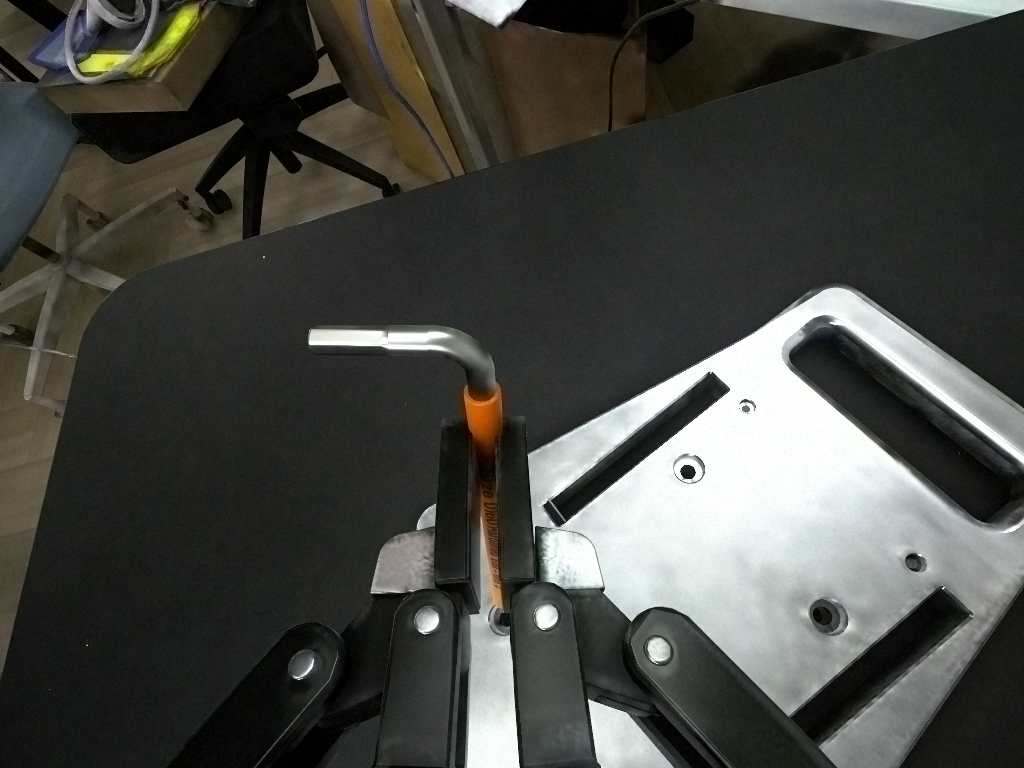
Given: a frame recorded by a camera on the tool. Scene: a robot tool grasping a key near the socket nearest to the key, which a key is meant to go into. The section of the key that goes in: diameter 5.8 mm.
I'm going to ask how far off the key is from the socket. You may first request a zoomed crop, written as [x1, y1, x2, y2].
[460, 550, 560, 650]
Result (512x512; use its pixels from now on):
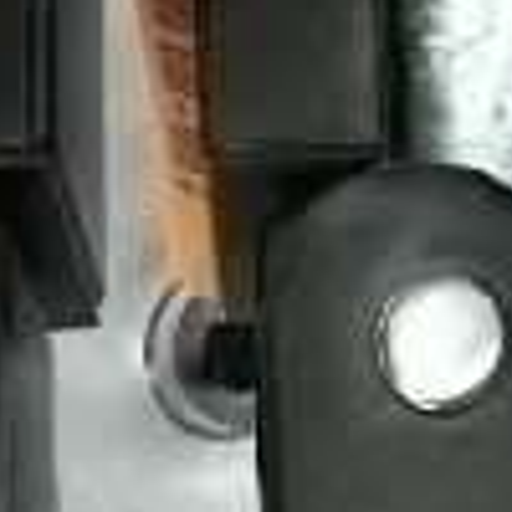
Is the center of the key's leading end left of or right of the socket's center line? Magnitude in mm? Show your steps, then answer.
Leading end at [225, 295], socket at [221, 352]
Gap along the axis ≈ 2.9 mm
Pushed straight in, it lands at [234, 295]
Its miss has a component of 12.5 px right
Scale that way ≈ 11.96 px/mm
Offset = 12.5 / 11.96 = 1.0 mm
Final answer: 1.0 mm right
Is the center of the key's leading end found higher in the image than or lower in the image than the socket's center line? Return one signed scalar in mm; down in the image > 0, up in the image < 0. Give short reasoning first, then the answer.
Leading end at [225, 295], socket at [221, 352]
Gap along the axis ≈ 2.9 mm
Pushed straight in, it lands at [234, 295]
Its miss has a component of 56.7 px up in the image
Scale that way ≈ 13.47 px/mm
Offset = 56.7 / 13.47 = 4.2 mm
Final answer: -4.2
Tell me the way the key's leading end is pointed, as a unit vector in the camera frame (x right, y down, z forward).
[0.02, 0.64, 0.77]
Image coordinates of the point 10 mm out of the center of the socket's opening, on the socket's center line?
[189, 355]
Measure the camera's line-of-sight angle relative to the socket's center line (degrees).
15
